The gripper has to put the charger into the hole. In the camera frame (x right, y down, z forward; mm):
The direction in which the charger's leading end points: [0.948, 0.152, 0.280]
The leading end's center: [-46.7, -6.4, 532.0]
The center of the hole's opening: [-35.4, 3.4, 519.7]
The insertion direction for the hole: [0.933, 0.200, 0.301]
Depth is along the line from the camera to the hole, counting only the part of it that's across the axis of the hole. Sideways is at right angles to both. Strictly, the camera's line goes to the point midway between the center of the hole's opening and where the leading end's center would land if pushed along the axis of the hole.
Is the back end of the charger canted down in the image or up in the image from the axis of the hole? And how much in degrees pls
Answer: Down, 3 degrees
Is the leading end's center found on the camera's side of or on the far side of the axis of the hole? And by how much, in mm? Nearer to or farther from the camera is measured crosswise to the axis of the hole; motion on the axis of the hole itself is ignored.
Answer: Far side, 15.5 mm
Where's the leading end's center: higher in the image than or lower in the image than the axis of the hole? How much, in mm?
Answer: Higher, 7.4 mm
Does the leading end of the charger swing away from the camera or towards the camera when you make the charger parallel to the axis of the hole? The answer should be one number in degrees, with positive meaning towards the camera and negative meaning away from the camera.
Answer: -1
